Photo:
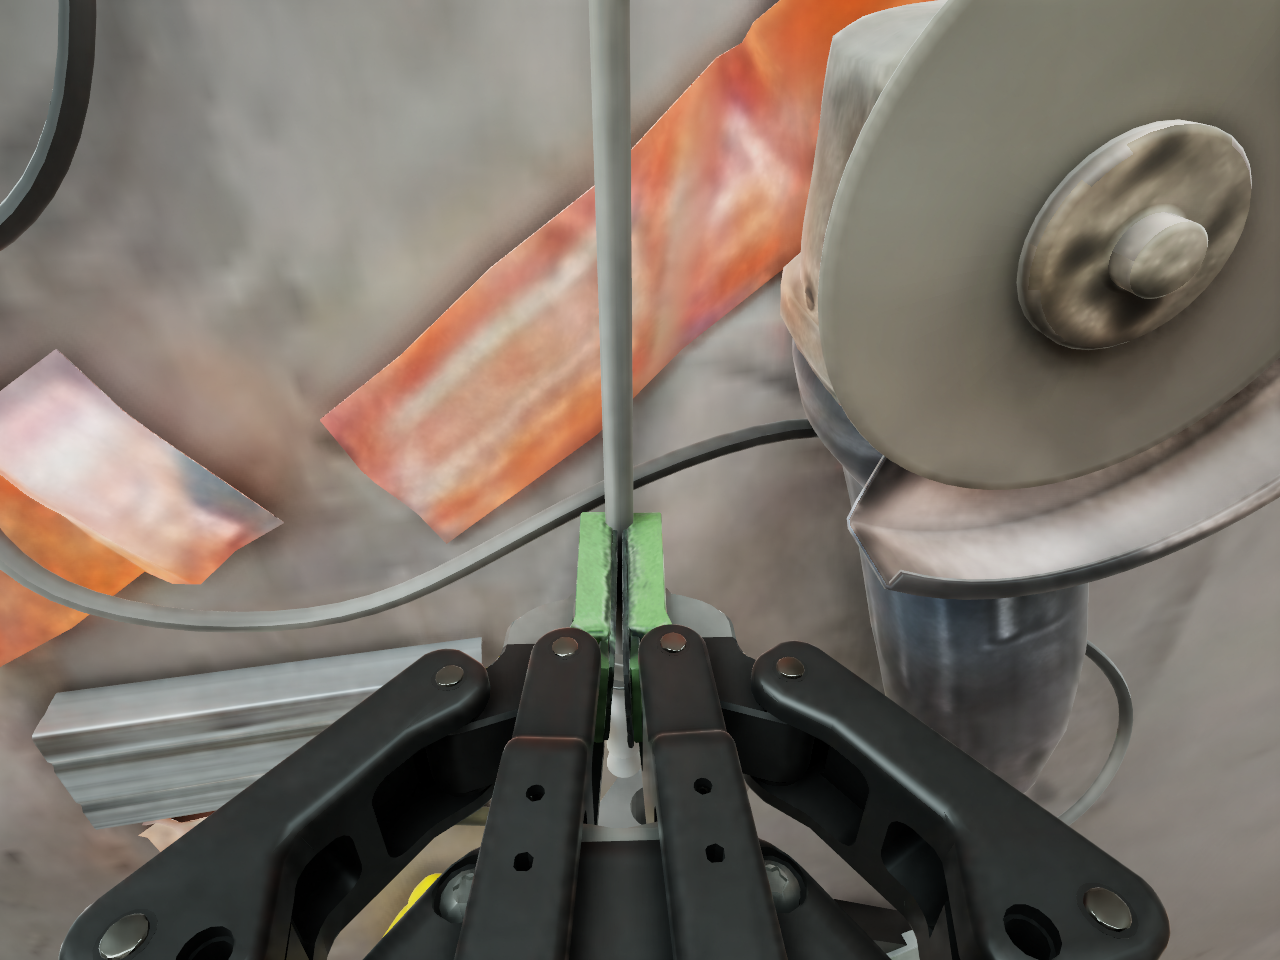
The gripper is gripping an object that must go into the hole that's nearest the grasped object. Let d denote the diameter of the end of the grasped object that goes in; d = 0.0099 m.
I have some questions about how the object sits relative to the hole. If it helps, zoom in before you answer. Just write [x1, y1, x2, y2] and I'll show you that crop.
[560, 650, 750, 840]
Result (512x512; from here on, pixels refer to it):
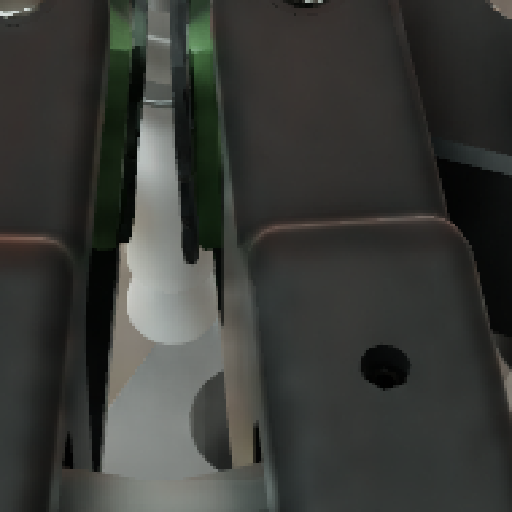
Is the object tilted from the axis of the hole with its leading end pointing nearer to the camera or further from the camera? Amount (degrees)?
0°
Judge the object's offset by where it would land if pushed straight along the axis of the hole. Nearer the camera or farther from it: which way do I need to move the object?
Nearer the camera.
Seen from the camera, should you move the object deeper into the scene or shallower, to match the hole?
Shallower
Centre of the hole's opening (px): x=251, y=420
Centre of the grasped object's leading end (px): x=173, y=313
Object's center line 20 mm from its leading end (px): x=171, y=187
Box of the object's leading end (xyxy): [129, 275, 218, 353]
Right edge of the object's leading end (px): x=218, y=313
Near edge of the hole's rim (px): x=252, y=480
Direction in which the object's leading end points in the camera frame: [0.00, 0.85, 0.53]
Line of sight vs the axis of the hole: 33°
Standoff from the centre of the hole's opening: 16 mm
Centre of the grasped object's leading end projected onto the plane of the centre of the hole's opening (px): x=175, y=406
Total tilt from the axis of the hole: 0°
